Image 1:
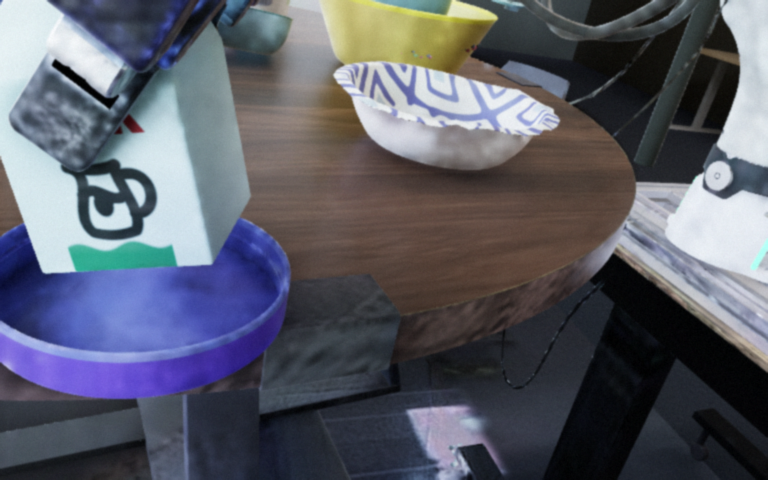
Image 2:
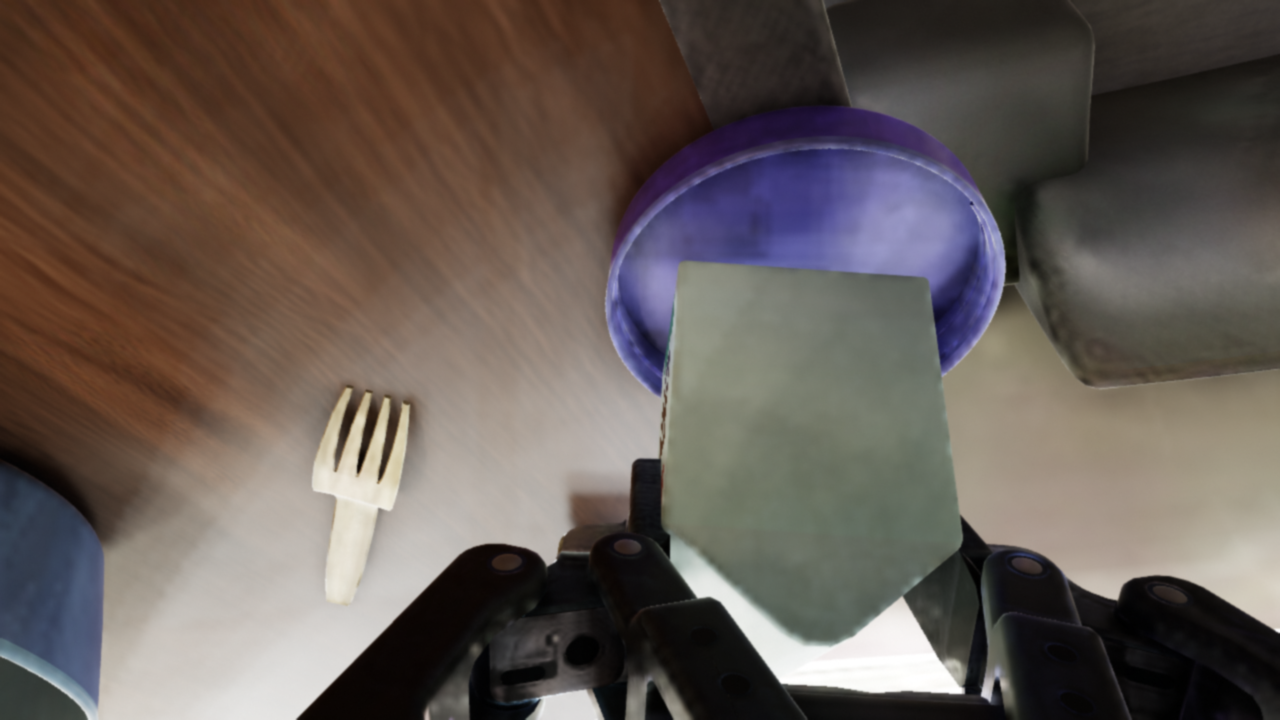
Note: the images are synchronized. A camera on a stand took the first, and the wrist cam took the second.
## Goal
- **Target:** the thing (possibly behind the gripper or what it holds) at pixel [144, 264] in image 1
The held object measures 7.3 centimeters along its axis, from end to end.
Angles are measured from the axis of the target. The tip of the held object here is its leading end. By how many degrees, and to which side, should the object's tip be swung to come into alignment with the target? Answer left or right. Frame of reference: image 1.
14 degrees, left
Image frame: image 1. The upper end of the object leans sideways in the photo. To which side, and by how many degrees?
Left, 14°
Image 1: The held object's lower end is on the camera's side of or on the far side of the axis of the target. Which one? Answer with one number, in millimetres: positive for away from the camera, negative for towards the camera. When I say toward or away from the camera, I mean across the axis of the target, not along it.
4.7
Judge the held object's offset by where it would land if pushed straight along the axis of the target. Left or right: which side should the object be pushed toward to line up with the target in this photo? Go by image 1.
left
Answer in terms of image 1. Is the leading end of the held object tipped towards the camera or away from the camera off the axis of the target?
Towards
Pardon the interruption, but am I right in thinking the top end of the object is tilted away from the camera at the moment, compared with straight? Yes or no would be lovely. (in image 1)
Yes
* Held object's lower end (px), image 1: (158, 232)
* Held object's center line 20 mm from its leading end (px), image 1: (142, 173)
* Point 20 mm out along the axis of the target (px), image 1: (144, 208)
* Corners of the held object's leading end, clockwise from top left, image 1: (41, 275), (115, 205), (252, 197), (213, 265)
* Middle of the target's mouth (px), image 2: (798, 311)
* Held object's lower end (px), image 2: (779, 330)
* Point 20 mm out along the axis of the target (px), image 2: (808, 373)
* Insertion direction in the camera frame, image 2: [0.04, -0.73, 0.68]
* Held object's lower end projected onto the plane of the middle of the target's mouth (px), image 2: (776, 303)
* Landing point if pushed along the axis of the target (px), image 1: (157, 256)
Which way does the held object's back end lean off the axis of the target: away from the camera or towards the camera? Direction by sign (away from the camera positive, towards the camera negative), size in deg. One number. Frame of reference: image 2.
14
